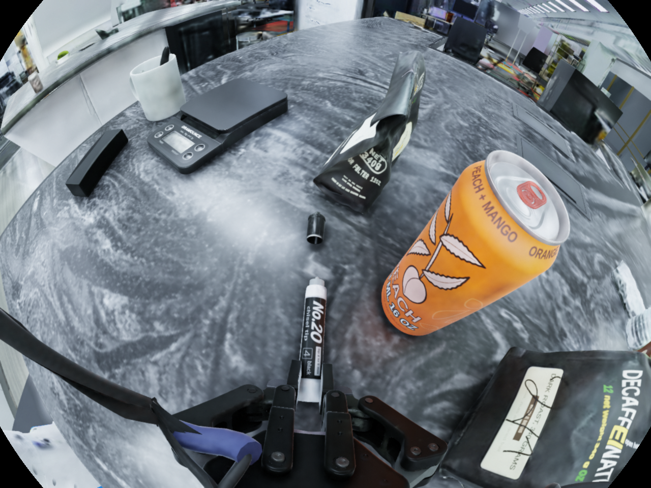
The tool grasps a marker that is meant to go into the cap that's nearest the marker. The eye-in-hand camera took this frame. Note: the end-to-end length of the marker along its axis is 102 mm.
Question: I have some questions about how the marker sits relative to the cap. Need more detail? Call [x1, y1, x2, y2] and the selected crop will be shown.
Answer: [270, 200, 420, 350]
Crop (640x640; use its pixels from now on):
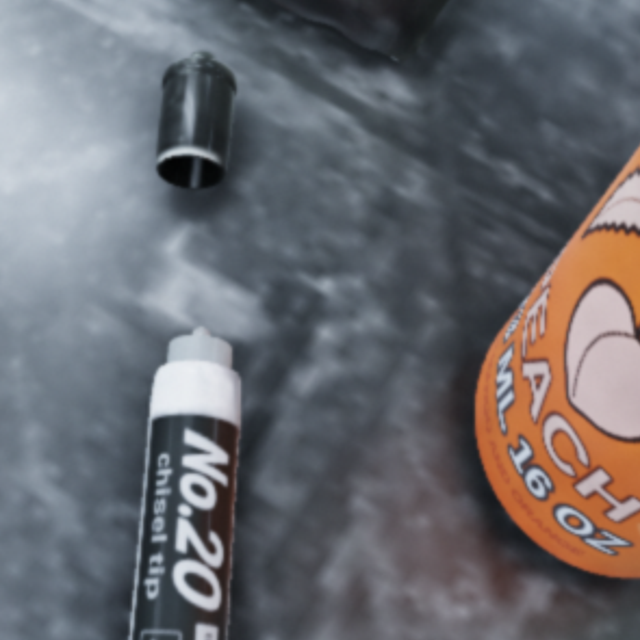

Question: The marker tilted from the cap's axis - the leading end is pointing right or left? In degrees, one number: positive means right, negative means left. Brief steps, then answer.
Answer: Leading end at (201, 327)
50 mm back along its center line: (183, 574)
If it were straight, that would be at (181, 574)
The difference has a component of 2.1 px right
At about 5.47 px/mm, that's 2.1 / 5.47 = 0.4 mm
Its back end leans asin(0.4 / 50) = 0° that way
Answer: 0

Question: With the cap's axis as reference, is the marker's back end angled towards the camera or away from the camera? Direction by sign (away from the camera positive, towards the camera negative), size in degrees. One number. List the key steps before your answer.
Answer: If it were straight, the marker would be seen about 67° from end-on
It's seen about 66° from end-on
Its back end leans 67 - 66 = 1° towards the camera, so its leading end points away from the camera
Answer: -1

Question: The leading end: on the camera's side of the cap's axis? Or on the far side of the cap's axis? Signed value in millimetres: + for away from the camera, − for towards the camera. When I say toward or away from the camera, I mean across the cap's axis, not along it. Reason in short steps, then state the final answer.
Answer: Leading end at (201, 327), cap at (190, 172)
Gap along the axis ≈ 37.2 mm
Pushed straight in, it lands at (215, 169)
Its miss has a component of 5.4 px towards the camera
Scale that way ≈ 2.38 px/mm
Offset = 5.4 / 2.38 = 2.3 mm
Answer: -2.3
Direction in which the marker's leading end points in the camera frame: [0.06, -0.85, 0.52]
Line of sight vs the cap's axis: 59°
